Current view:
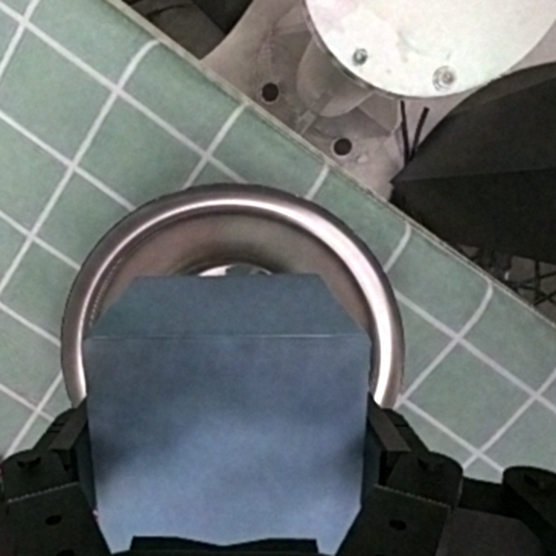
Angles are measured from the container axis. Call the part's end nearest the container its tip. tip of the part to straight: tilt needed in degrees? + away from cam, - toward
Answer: +3°
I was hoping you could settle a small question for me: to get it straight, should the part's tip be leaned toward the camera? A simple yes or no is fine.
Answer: No
